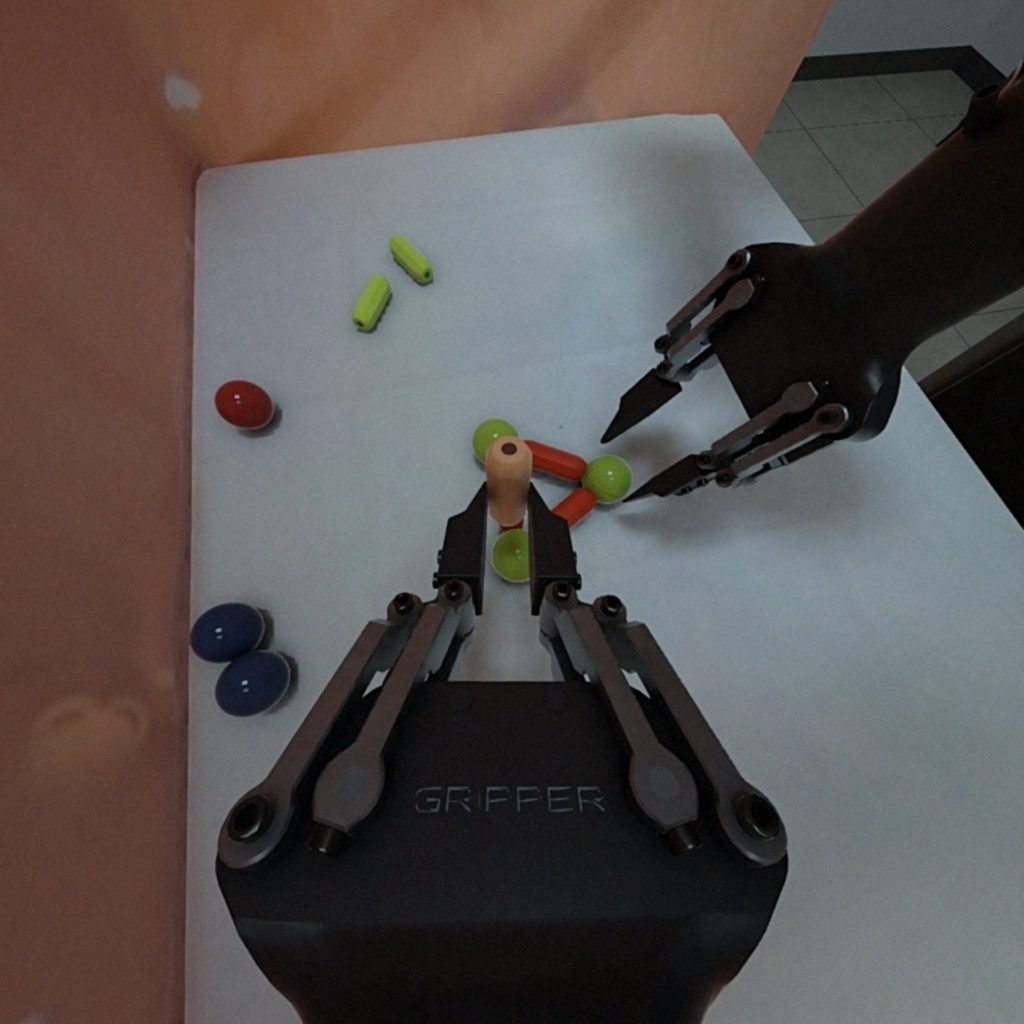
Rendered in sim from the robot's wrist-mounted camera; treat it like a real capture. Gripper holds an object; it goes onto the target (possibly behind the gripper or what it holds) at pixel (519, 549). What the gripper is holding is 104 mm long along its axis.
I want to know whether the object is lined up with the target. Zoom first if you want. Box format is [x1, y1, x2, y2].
[460, 490, 560, 590]
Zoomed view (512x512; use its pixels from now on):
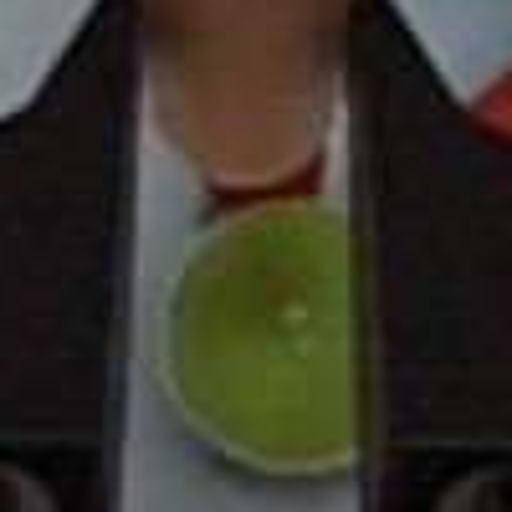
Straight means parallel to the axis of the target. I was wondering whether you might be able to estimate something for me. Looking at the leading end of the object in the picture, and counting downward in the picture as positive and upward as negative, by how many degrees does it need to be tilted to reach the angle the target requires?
-11°
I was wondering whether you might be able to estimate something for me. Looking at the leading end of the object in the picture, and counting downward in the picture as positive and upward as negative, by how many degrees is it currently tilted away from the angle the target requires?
+11°
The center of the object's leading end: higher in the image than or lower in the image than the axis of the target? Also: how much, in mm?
Higher, 3 mm
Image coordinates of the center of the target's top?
(302,305)
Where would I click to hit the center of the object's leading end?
(239,241)
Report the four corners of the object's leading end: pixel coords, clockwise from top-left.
(106,236), (244,123), (373,245), (234,367)
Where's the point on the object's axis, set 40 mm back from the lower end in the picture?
(244,54)
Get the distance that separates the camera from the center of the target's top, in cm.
21.3 cm
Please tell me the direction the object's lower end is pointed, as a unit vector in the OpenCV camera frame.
[-0.02, 0.48, 0.88]
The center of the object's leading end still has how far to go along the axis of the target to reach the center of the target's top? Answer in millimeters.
Can't tell exactly from nearly end-on: probably 0 to 22 mm. A look from the side would settle it.
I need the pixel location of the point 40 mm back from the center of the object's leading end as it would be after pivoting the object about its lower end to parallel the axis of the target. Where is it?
(248,131)
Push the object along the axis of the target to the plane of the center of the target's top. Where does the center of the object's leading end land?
(236,278)
